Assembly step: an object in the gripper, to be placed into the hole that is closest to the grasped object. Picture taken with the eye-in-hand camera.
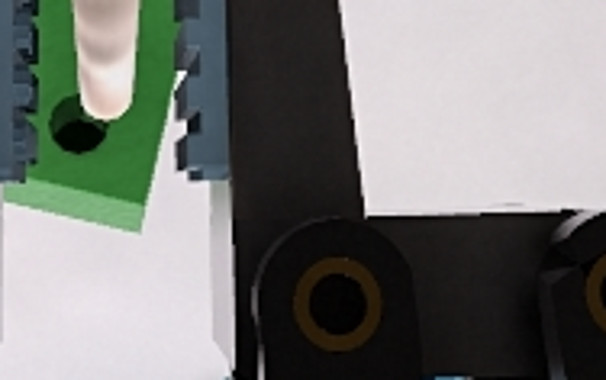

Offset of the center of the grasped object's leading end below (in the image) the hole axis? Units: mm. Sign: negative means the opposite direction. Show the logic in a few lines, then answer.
Leading end at [106, 94], hole at [78, 123]
Gap along the axis ≈ 33.5 mm
Pushed straight in, it lands at [104, 139]
Its miss has a component of 14.8 px down in the image
Scale that way ≈ 5.45 px/mm
Offset = 14.8 / 5.45 = 2.7 mm
Final answer: 2.7
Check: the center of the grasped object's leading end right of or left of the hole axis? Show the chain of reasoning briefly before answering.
Leading end at [106, 94], hole at [78, 123]
Gap along the axis ≈ 33.5 mm
Pushed straight in, it lands at [104, 139]
Its miss has a component of 26.2 px right
Scale that way ≈ 5.43 px/mm
Offset = 26.2 / 5.43 = 4.8 mm
Final answer: Right
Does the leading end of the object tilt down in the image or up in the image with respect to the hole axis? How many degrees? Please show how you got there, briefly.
Leading end at [106, 94]
30 mm back along its center line: [106, 24]
If it were straight, that would be at [108, 45]
The difference has a component of 22.0 px up in the image
At about 6.57 px/mm, that's 22.0 / 6.57 = 3.3 mm
Its back end leans asin(3.3 / 30) = 6° that way, so its leading end points down in the image
Final answer: Down, 6°
